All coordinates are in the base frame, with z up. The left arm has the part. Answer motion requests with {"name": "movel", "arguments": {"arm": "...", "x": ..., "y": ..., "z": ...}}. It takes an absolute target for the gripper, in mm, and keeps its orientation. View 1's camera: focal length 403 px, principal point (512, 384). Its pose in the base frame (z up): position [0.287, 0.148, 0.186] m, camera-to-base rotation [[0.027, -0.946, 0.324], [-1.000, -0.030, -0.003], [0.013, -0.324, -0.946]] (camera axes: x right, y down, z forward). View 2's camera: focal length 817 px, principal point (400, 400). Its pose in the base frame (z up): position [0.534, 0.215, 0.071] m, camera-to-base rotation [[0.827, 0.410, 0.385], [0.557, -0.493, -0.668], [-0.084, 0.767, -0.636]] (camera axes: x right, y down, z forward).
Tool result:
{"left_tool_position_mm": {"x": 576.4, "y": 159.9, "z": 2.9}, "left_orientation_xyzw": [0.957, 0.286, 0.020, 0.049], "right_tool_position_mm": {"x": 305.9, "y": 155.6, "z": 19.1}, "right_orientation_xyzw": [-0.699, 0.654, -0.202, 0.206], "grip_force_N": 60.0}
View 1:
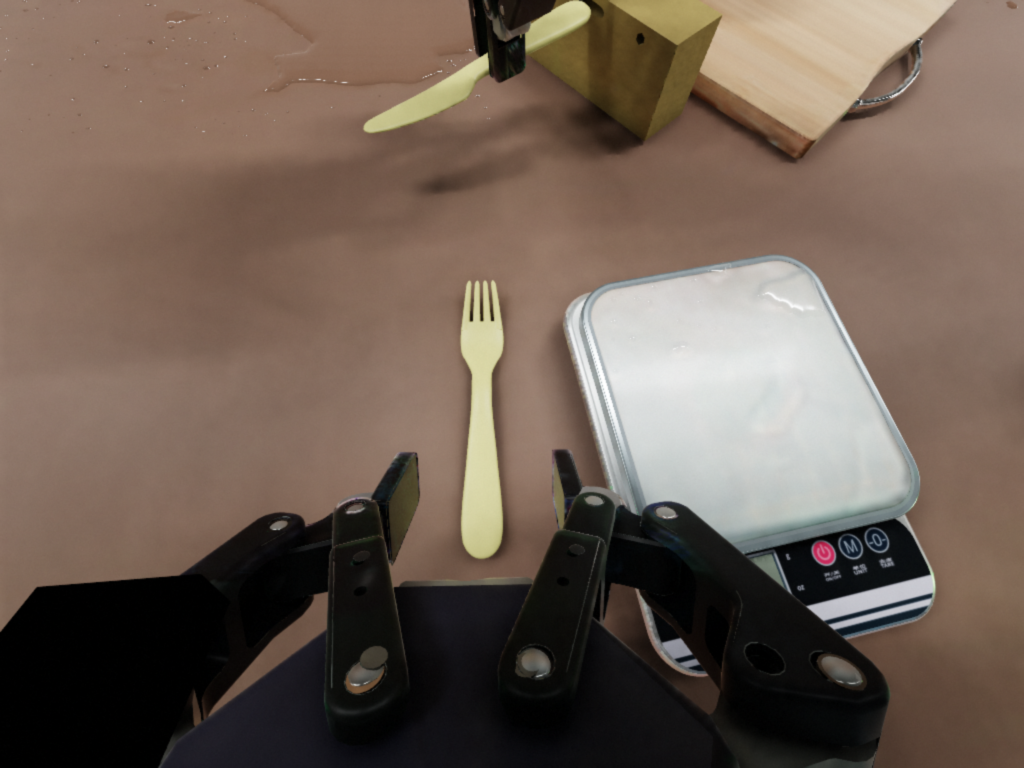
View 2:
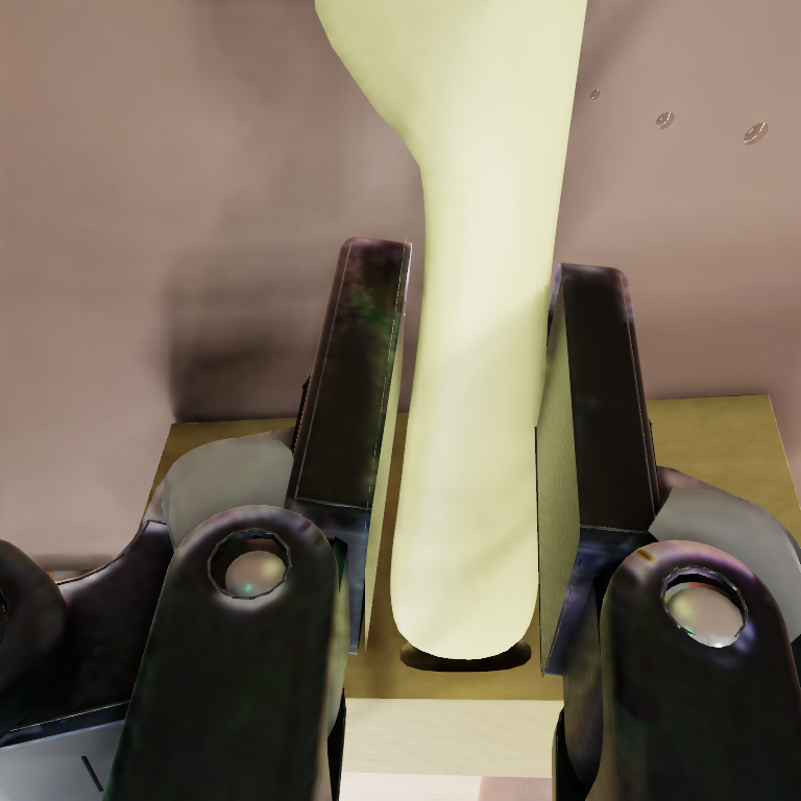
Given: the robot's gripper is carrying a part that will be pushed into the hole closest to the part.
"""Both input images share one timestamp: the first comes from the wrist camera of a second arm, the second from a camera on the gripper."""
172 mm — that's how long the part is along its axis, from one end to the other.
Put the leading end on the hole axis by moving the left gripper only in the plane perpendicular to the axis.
{"name": "movel", "arguments": {"arm": "left", "x": 576.8, "y": 160.3, "z": 1.1}}
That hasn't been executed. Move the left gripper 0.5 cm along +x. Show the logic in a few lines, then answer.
Now at {"x": 576.4, "y": 159.9, "z": 2.9}
Move by {"x": 5.0, "y": 0.0, "z": 0.0}
x: 576.4 + 5.0 = 581.4
y: 159.9 + 0.0 = 159.9
z: 2.9 + 0.0 = 2.9
Answer: {"name": "movel", "arguments": {"arm": "left", "x": 581.4, "y": 159.9, "z": 2.9}}
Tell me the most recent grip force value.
60.0 N
